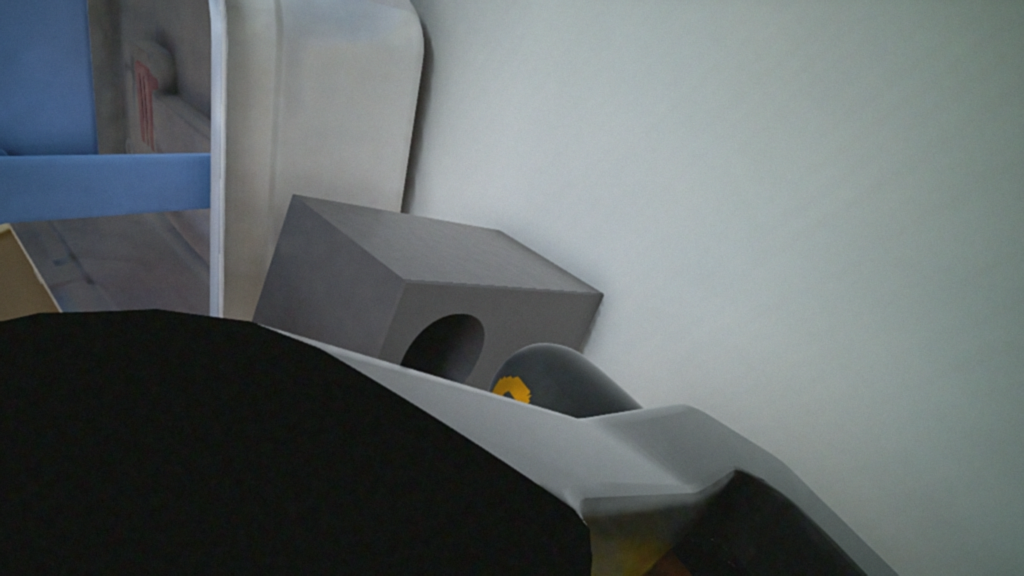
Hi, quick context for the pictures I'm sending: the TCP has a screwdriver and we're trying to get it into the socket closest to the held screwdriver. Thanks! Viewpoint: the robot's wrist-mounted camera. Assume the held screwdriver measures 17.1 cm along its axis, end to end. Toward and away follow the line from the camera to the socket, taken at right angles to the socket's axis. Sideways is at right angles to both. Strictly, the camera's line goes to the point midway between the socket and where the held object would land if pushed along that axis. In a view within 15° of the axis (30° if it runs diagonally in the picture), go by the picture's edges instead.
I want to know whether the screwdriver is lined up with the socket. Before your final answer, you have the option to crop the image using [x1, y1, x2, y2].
[280, 90, 630, 440]
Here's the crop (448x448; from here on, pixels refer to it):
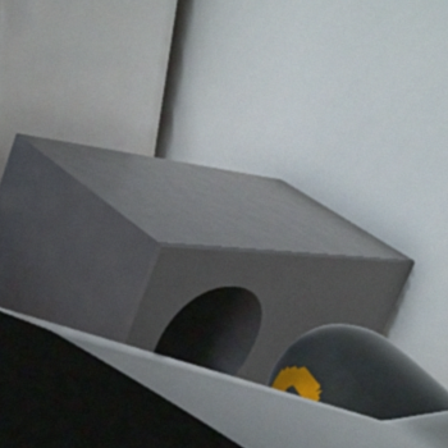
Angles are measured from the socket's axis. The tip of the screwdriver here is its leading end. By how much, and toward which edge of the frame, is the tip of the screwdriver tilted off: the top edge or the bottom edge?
10° toward the top edge
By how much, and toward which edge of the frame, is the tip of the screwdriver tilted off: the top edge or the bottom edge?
10° toward the top edge
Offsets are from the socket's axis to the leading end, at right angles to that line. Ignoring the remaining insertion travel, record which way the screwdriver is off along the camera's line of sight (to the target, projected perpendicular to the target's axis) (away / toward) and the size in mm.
Toward, 12.9 mm
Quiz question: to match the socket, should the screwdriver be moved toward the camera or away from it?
Away from it
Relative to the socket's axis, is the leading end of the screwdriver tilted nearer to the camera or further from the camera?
further
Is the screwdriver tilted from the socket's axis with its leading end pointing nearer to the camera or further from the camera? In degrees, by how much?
6° further
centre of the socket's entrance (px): (207, 346)
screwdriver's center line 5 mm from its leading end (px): (334, 390)
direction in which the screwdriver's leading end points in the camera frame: [-0.52, -0.54, 0.67]
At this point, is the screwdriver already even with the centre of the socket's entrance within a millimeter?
no
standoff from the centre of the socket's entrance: 21.0 mm
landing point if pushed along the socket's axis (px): (191, 269)
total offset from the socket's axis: 14.3 mm
